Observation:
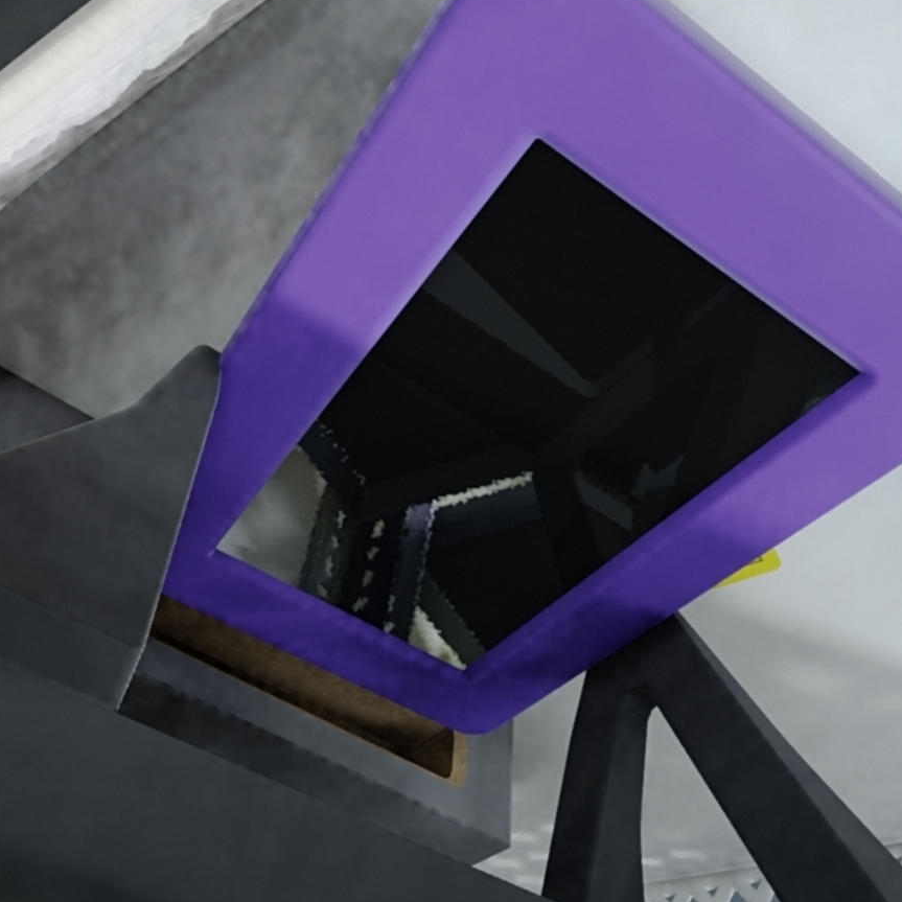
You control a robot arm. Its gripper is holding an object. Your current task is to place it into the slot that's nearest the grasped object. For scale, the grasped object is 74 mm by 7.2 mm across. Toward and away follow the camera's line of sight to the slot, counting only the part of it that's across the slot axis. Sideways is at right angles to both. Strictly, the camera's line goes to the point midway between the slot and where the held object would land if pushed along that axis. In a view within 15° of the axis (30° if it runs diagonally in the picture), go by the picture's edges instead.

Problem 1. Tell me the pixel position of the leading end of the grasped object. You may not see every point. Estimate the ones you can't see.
[303, 644]

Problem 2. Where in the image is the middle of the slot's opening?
[277, 667]

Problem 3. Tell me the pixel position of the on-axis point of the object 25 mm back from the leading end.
[380, 569]

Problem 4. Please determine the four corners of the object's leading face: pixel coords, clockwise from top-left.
[118, 537], [472, 707], [469, 741], [104, 570]

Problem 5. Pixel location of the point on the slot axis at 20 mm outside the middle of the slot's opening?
[340, 612]

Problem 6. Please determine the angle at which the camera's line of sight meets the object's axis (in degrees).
41

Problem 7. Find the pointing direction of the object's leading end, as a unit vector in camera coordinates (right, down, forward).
[-0.52, 0.49, 0.70]

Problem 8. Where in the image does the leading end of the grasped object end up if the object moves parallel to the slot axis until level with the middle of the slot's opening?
[278, 665]

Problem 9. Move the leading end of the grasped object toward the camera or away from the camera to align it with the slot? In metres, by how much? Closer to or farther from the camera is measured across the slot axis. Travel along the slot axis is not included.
0.0005 m toward

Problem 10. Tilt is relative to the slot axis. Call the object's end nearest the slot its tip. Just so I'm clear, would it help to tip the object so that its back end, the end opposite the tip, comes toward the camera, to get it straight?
No

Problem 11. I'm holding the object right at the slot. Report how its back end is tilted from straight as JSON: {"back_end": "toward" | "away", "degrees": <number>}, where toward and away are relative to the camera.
{"back_end": "toward", "degrees": 3}

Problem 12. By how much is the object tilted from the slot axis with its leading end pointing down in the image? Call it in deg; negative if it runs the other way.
2

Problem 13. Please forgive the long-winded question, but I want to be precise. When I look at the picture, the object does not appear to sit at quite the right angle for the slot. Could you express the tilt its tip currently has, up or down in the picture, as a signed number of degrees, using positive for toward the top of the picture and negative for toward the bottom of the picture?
-2°

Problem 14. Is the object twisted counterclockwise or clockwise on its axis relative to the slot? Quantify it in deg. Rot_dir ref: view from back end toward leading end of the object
0°

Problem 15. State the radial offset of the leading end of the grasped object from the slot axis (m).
0.0005
